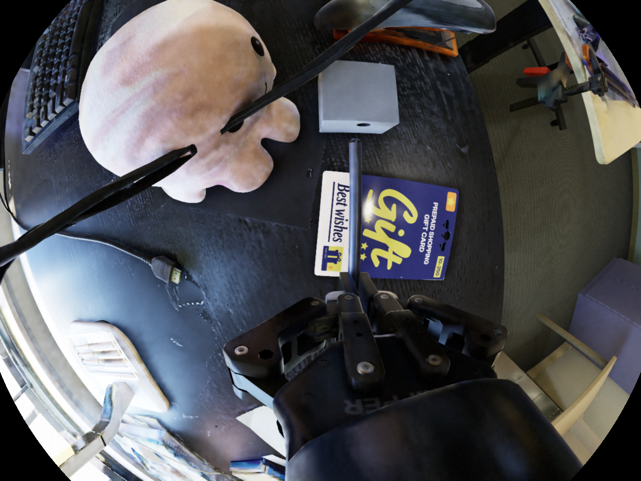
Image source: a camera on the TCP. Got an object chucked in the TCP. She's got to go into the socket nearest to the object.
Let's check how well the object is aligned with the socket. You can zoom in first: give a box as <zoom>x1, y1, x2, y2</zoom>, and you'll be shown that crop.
<zoom>310, 90, 410, 190</zoom>
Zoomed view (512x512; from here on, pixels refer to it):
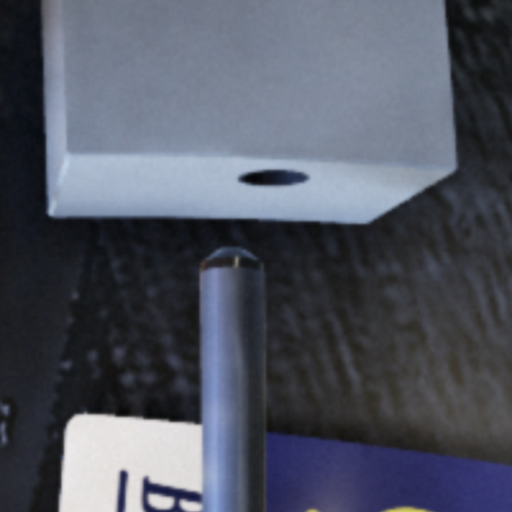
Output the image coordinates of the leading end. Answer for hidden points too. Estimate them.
(231, 247)
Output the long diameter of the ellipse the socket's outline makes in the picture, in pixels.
63 px
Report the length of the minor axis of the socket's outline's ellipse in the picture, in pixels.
15 px
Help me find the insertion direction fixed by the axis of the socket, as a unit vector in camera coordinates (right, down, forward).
[-0.03, -0.97, -0.24]
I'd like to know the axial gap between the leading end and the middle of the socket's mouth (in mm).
13.2 mm
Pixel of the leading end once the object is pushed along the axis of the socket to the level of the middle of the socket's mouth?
(227, 152)
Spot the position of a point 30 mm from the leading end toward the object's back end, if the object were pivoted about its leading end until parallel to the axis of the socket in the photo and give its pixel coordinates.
(238, 472)
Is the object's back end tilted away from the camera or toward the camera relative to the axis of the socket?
Toward
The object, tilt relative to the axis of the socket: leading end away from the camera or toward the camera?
Away
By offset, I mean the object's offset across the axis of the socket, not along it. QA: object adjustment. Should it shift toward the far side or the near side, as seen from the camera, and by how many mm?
Far side, 15.2 mm
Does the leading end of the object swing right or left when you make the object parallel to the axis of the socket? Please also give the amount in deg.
Left, 1°
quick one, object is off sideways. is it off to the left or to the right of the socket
to the left
